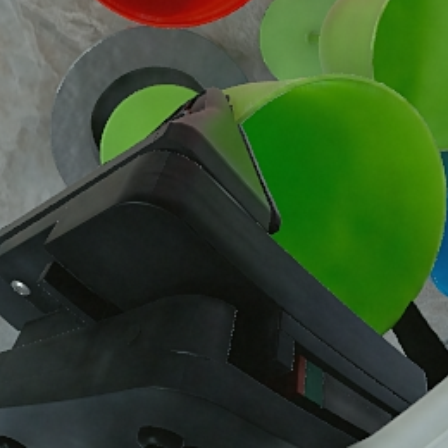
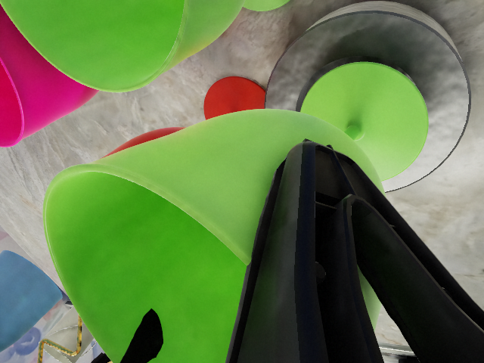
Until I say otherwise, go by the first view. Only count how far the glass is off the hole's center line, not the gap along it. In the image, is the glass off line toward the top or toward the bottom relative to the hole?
Toward the bottom
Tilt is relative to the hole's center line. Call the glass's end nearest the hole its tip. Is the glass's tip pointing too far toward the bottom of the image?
Yes
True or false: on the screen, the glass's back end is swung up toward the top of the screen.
True
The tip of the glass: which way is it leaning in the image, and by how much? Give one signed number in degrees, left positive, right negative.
9.2°
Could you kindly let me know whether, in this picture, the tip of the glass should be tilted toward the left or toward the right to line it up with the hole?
The tip should be tilted toward the right.
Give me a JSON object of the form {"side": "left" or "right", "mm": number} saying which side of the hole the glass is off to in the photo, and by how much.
{"side": "right", "mm": 3.5}
